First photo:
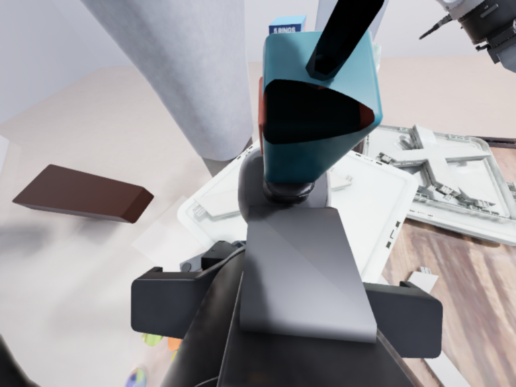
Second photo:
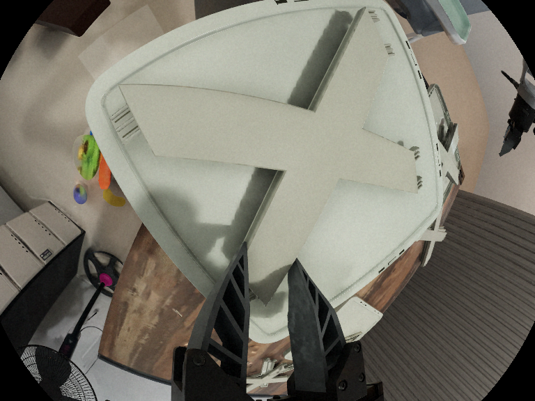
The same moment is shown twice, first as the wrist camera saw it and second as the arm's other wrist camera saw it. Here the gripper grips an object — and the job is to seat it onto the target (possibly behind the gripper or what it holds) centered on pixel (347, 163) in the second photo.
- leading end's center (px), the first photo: [272, 194]
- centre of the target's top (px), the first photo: [293, 195]
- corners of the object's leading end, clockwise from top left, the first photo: [189, 207], [268, 137], [353, 181], [280, 292]
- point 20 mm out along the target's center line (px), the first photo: [295, 187]
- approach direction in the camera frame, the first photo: [0.10, 0.54, 0.84]
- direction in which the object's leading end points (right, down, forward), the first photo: [0.05, 0.51, 0.86]
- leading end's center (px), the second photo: [319, 145]
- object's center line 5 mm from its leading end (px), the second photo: [324, 146]
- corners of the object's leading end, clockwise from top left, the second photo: [106, 100], [366, 10], [416, 185], [249, 305]
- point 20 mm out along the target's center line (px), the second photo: [367, 166]
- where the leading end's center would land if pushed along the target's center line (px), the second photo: [311, 145]
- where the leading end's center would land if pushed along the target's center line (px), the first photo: [272, 197]
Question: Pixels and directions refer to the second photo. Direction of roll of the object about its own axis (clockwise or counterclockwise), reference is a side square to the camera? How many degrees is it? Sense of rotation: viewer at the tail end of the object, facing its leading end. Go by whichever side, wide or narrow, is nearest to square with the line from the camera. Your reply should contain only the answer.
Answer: counterclockwise, 31°
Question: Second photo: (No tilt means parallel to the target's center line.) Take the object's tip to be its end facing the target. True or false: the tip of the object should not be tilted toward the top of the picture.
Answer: True
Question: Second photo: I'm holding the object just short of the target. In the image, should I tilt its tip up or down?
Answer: Down
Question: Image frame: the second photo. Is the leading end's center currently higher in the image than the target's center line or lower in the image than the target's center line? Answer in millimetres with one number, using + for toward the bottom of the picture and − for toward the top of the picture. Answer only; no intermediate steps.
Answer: -8.4
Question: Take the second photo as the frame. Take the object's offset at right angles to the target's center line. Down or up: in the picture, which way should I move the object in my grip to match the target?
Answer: down
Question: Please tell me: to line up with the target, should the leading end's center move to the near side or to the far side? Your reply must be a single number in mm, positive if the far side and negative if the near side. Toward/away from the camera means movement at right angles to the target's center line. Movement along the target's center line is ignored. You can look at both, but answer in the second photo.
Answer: +27.8
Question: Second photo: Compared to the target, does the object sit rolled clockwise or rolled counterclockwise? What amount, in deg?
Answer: 0°
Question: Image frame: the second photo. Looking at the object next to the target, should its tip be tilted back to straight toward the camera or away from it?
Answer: Its tip should be tilted back away from the camera.
